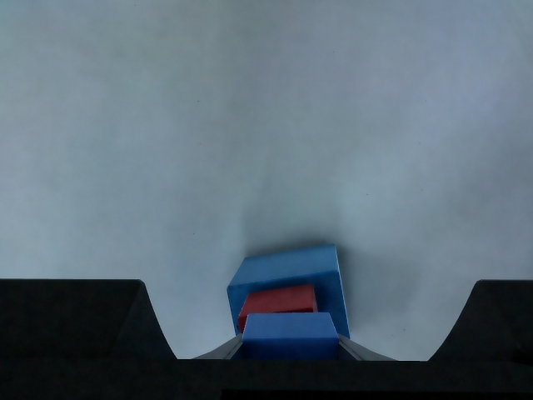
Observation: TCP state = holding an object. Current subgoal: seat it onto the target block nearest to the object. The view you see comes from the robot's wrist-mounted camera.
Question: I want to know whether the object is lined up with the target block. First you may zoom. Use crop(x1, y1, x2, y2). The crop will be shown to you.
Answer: crop(190, 180, 410, 400)
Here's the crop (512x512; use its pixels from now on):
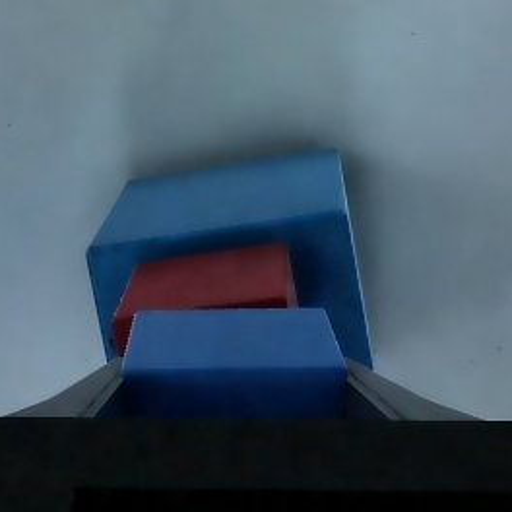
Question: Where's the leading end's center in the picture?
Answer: (231, 401)
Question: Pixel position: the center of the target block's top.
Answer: (213, 396)
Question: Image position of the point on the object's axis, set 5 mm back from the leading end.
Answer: (231, 413)
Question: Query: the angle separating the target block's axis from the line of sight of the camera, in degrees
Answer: 26°
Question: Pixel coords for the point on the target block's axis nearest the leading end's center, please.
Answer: (210, 414)
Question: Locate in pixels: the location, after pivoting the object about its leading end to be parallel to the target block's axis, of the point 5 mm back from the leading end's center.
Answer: (229, 416)
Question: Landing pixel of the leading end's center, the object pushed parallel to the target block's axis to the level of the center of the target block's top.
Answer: (233, 383)
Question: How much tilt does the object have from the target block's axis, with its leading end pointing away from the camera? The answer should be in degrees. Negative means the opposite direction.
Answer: 7
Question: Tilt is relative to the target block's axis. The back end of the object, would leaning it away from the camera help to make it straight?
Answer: Yes
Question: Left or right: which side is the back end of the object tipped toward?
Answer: Right
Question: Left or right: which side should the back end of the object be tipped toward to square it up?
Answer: Left
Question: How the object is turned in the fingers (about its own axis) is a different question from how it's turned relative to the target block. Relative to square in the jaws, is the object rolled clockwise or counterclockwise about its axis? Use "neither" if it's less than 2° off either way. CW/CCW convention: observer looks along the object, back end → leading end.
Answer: neither
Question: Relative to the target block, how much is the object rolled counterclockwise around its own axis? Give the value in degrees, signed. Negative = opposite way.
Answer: -9
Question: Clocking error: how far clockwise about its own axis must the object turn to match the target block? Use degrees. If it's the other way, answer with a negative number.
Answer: -9
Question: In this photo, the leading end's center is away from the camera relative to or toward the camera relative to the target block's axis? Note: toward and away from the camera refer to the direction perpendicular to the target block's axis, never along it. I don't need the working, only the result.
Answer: Toward
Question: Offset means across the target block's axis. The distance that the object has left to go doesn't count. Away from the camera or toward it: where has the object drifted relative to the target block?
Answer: Toward it
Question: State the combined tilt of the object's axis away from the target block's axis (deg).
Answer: 8°
